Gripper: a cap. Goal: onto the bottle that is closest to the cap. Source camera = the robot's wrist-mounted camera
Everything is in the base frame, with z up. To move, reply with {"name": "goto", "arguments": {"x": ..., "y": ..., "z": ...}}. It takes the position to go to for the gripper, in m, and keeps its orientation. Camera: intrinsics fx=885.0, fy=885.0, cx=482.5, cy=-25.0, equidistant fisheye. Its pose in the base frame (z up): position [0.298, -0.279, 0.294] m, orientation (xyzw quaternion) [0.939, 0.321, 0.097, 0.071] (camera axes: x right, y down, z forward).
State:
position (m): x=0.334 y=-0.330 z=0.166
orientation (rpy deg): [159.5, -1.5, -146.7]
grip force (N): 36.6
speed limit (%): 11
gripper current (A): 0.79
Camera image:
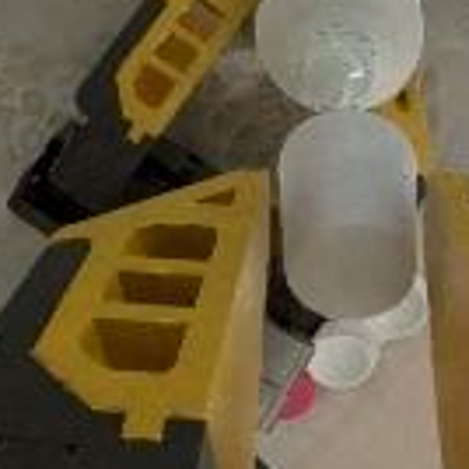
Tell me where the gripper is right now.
x=0.334 y=-0.330 z=0.166

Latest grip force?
36.6 N

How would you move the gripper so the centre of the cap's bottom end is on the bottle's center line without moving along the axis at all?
{"name": "goto", "arguments": {"x": 0.328, "y": -0.328, "z": 0.166}}
